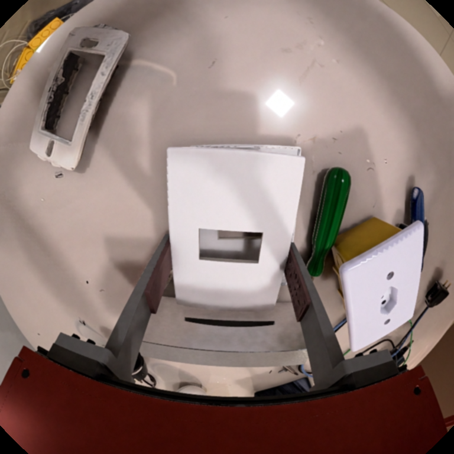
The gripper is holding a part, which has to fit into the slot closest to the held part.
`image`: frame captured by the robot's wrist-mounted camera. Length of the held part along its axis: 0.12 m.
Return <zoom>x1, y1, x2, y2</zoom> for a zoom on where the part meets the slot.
<zoom>50, 110, 330, 390</zoom>
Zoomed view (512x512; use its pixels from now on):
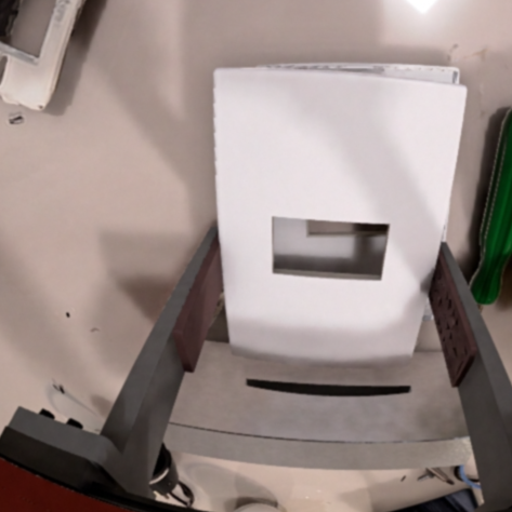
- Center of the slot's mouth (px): (328, 390)
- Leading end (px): (320, 363)
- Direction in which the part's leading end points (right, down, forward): [-0.06, 0.91, 0.41]
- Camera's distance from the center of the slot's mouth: 18.8 cm
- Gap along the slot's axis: 20 mm
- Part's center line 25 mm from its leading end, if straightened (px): (322, 319)
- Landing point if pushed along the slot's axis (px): (318, 392)

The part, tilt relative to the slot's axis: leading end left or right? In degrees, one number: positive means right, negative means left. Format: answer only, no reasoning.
-1

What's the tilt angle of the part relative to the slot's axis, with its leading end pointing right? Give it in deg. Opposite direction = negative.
-1

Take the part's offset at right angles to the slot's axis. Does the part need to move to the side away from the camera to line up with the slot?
Yes

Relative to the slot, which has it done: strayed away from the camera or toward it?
toward

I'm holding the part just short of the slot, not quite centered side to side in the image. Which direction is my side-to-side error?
Leftward.

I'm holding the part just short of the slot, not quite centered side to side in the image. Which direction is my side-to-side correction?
Rightward.

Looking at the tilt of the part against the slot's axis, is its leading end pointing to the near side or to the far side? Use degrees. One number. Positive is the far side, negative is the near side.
3
